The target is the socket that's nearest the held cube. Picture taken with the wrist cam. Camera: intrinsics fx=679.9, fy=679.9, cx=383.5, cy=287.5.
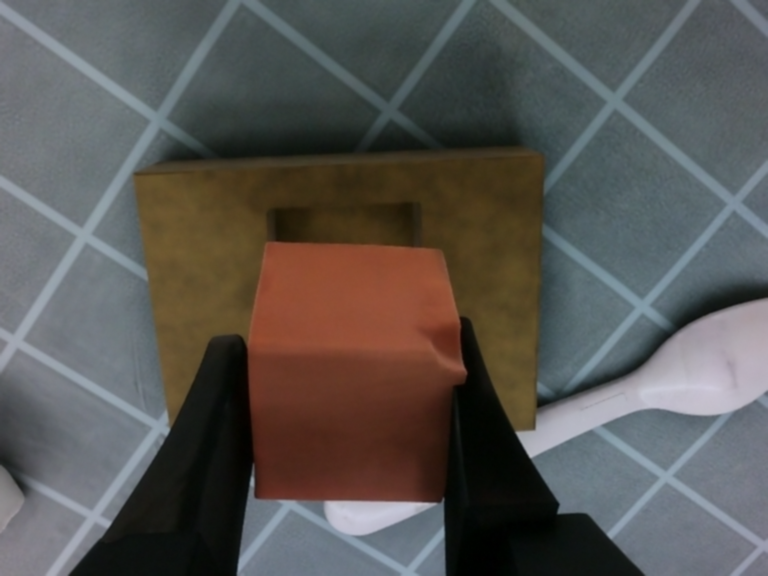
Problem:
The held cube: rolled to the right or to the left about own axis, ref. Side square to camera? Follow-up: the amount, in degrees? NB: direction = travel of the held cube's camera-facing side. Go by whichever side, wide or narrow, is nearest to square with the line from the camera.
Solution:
Right, 4 deg
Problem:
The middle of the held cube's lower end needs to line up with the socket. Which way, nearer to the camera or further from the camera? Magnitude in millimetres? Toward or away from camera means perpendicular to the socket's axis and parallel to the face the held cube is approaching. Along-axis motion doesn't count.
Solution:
Nearer, 0.2 mm
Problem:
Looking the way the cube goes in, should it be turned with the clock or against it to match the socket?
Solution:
Against it
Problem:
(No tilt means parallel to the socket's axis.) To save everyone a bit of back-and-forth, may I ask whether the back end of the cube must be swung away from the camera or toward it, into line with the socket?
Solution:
Toward
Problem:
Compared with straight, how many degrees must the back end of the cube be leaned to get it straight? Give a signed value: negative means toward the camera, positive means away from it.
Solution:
-15°
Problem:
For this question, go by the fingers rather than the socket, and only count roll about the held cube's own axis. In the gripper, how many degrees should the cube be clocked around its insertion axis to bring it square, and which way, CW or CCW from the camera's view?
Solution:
6° CCW
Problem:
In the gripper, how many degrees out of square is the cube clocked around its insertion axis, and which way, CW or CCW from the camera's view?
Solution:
6° CW
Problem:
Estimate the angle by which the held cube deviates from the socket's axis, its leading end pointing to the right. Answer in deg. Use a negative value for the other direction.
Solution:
1
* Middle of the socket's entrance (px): [346, 279]
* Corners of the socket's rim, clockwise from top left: [261, 208], [421, 201], [424, 345], [275, 354]
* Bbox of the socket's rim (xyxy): [261, 201, 424, 354]
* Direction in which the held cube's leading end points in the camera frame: [-0.05, -0.54, 0.84]
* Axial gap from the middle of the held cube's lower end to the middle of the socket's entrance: 26.6 mm
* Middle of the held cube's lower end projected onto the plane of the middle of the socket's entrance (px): [346, 280]
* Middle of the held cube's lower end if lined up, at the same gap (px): [347, 315]
